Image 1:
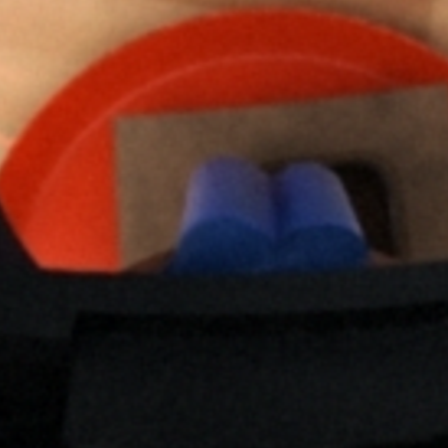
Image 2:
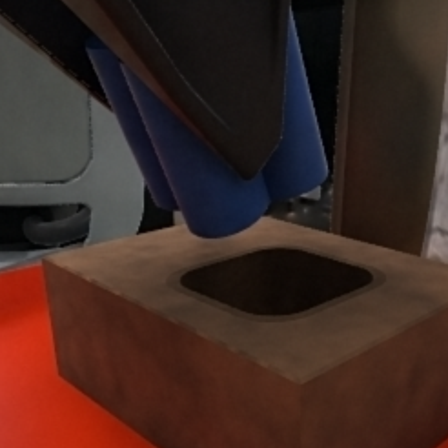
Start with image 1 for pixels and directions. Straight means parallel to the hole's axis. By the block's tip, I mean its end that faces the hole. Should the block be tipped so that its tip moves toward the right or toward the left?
Its tip should move toward the right.
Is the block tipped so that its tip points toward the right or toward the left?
Its tip points toward the left.
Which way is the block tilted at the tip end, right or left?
Left
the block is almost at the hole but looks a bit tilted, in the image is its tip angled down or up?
its tip is angled up.
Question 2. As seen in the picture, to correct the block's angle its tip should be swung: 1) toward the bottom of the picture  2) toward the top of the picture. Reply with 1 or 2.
1
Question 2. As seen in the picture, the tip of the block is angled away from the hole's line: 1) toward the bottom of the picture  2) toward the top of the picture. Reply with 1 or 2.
2
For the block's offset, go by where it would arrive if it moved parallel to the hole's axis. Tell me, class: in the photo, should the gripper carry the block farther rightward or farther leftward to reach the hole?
It should carry it farther rightward.
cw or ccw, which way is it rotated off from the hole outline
cw
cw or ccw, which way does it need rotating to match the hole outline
ccw
